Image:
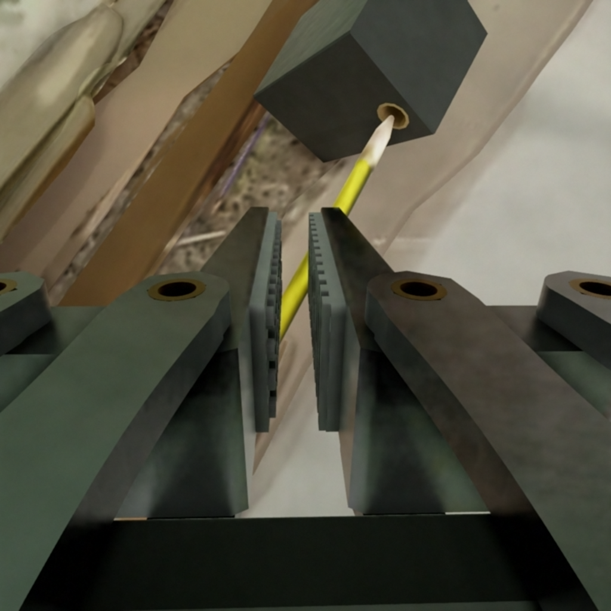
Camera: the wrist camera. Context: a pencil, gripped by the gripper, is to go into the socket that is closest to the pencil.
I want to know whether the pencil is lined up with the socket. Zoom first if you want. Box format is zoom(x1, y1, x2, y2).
zoom(330, 70, 480, 220)
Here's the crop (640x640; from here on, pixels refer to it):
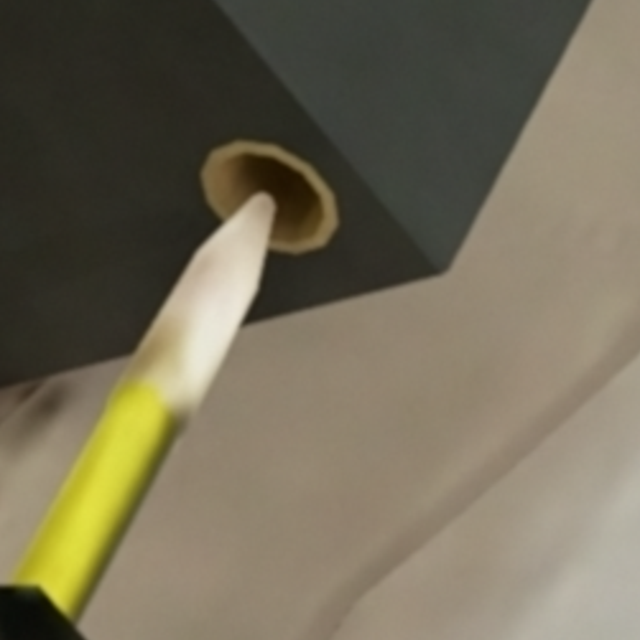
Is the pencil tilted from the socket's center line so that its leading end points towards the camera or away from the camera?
away
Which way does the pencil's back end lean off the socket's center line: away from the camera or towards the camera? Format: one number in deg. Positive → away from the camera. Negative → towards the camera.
-14
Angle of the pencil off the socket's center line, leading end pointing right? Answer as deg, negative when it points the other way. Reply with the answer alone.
0
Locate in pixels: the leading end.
x=263, y=204
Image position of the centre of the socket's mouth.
x=268, y=198
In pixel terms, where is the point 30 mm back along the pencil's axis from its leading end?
x=111, y=479
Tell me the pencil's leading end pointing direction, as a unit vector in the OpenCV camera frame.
[0.43, -0.82, 0.38]
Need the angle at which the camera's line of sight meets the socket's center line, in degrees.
56 degrees
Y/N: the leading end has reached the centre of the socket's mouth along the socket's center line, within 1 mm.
yes
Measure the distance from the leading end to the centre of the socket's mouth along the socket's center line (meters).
0.0008 m
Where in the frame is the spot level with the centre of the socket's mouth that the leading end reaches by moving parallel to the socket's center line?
x=267, y=196
